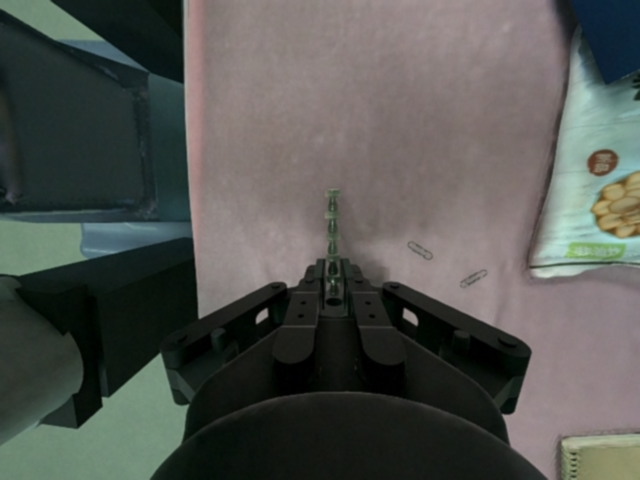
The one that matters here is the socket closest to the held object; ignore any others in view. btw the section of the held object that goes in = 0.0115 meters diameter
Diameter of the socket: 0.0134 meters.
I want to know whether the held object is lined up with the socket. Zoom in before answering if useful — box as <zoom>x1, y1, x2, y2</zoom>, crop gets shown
<zoom>270, 230, 370, 330</zoom>
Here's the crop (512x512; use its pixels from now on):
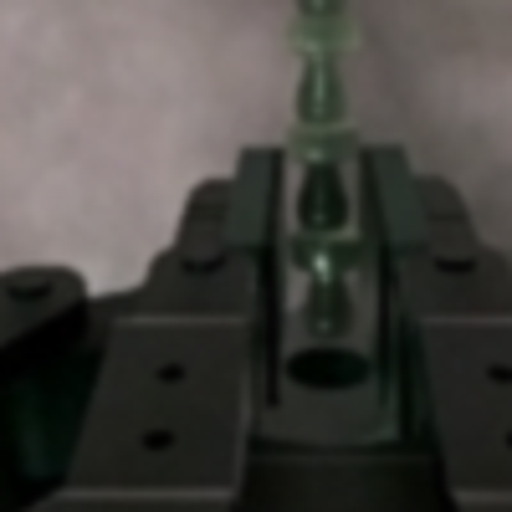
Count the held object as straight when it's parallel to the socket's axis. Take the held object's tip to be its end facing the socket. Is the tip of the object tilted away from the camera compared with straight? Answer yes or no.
no
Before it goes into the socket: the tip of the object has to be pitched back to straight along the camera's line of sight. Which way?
Away from the lens
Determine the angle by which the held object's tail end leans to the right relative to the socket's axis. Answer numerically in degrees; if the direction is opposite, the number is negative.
0
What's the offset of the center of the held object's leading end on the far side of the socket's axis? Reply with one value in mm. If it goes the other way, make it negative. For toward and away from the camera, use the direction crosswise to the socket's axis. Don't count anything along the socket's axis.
4
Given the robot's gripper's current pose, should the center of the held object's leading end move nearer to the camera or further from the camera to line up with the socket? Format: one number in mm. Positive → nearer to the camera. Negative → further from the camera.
4
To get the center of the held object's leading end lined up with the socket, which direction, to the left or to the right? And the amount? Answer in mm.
0 mm
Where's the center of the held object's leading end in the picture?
[328, 336]
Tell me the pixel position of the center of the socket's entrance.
[328, 367]
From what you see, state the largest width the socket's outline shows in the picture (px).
90 px
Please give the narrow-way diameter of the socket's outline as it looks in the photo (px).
43 px
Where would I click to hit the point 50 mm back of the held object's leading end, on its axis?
[324, 7]
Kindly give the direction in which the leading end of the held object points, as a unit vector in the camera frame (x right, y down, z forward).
[0.02, 1.00, 0.06]
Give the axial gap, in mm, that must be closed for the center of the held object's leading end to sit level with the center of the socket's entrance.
3 mm
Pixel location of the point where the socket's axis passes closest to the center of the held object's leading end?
[328, 347]
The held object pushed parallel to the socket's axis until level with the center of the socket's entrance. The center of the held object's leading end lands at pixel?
[328, 355]
